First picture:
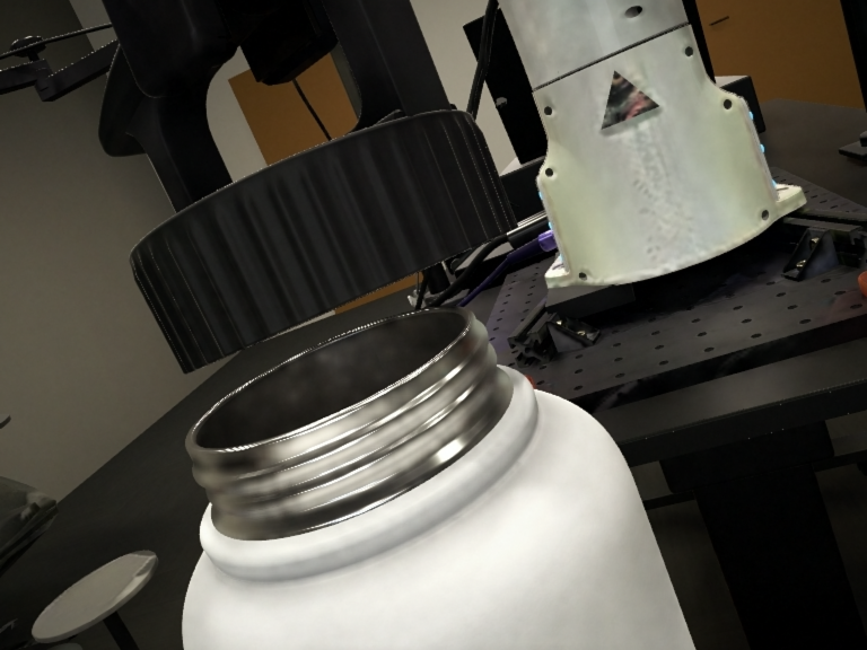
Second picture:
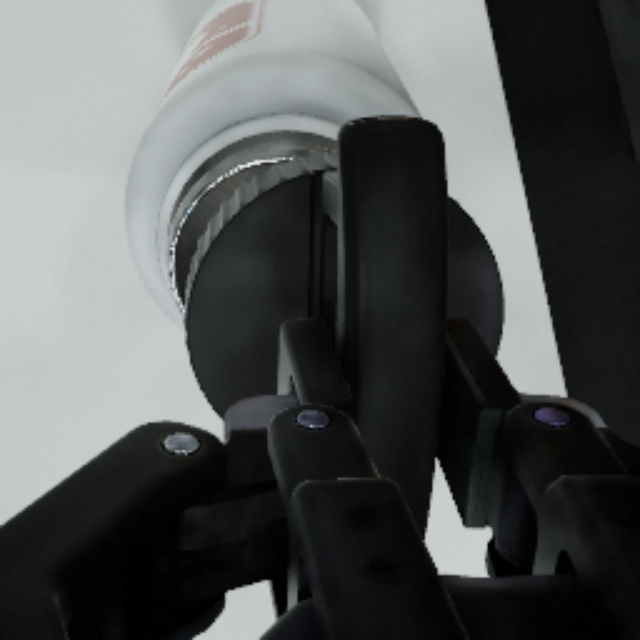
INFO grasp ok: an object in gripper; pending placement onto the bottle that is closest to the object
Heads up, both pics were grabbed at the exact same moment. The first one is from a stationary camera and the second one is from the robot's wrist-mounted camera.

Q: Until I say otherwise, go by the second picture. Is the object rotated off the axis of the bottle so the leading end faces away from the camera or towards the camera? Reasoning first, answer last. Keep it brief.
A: Leading end at [330, 295]
50 mm back along its center line: [371, 377]
If it were straight, that would be at [342, 406]
The difference has a component of 25.4 px towards the camera
At about 4.62 px/mm, that's 25.4 / 4.62 = 5.5 mm
Its tail end leans asin(5.5 / 50) = 6° that way, so its leading end points away from the camera
Answer: away
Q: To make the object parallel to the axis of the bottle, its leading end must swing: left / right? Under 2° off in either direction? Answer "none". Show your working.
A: Leading end at [330, 295]
50 mm back along its center line: [371, 377]
If it were straight, that would be at [342, 406]
The difference has a component of 29.8 px right
At about 5.41 px/mm, that's 29.8 / 5.41 = 5.5 mm
Its tail end leans asin(5.5 / 50) = 6° that way, so its leading end points left
Answer: right
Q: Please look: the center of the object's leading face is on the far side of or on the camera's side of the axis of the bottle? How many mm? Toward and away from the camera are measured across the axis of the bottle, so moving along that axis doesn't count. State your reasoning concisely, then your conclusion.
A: The second picture: leading end at [330, 295], bottle at [285, 270]
The first picture: leading end at [355, 299], bottle at [330, 369]
Let g be the gap along the axis, d the offset away from the second picture's camera, and s the offset to the right in the second picture
s ≈ 10.5 mm
In the second picture it looks 6.0 mm out along the axis: 0.39 g + 0.92 d - 0.05 s = 6.0
In the first picture it looks 10.0 mm out along the axis: 0.97 g - 0.16 d + 0.16 s = 10.0
Solving: g = 9.1 mm, d = 3.2 mm
Answer: 3.2 mm to the far side
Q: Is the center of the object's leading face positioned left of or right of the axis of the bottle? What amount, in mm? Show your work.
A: Leading end at [330, 295], bottle at [285, 270]
Gap along the axis ≈ 9.2 mm
Pushed straight on, it lands at [328, 280]
Its miss has a component of 43.4 px right
Scale that way ≈ 4.12 px/mm
Offset = 43.4 / 4.12 = 10.5 mm
Answer: 10.5 mm right
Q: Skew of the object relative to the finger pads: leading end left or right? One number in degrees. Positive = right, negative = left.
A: -2
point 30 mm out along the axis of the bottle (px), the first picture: [260, 218]
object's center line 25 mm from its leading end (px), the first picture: [301, 179]
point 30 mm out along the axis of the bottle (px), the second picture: [285, 324]
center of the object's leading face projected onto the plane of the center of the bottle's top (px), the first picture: [374, 342]
